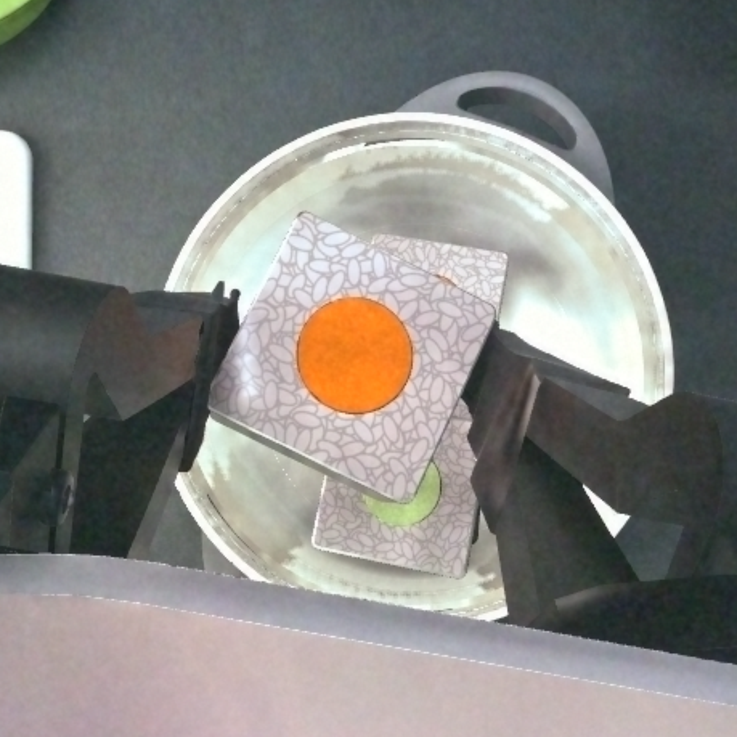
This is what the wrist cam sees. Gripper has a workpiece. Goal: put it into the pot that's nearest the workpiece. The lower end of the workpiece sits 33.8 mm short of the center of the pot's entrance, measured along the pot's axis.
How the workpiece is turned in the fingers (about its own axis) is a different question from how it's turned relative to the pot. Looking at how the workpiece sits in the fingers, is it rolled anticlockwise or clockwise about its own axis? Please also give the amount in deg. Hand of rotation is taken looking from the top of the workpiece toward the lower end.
clockwise, 15°
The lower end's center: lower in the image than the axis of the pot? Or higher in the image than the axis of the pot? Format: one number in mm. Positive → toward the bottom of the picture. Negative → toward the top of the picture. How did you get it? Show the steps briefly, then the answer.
Lower end at (339, 372), pot at (405, 365)
Gap along the axis ≈ 33.8 mm
Pushed straight in, it lands at (357, 385)
Its miss has a component of 19.7 px toward the bottom of the picture
Scale that way ≈ 4.51 px/mm
Offset = 19.7 / 4.51 = 4.4 mm
Answer: 4.4
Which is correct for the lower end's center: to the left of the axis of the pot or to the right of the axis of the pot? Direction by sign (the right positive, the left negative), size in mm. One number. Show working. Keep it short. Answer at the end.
Lower end at (339, 372), pot at (405, 365)
Gap along the axis ≈ 33.8 mm
Pushed straight in, it lands at (357, 385)
Its miss has a component of 47.4 px to the left
Scale that way ≈ 4.52 px/mm
Offset = 47.4 / 4.52 = 10.5 mm
Answer: -10.5
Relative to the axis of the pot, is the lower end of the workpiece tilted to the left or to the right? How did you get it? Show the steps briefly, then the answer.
Lower end at (339, 372)
20 mm back along its center line: (352, 358)
If it were straight, that would be at (324, 362)
The difference has a component of 27.8 px to the right
At about 6.18 px/mm, that's 27.8 / 6.18 = 4.5 mm
Its top leans asin(4.5 / 20) = 13° that way, so its lower end points to the left
Answer: left
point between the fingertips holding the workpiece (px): (348, 349)
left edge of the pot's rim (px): (158, 367)
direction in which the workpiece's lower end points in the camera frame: [-0.14, 0.13, 0.98]
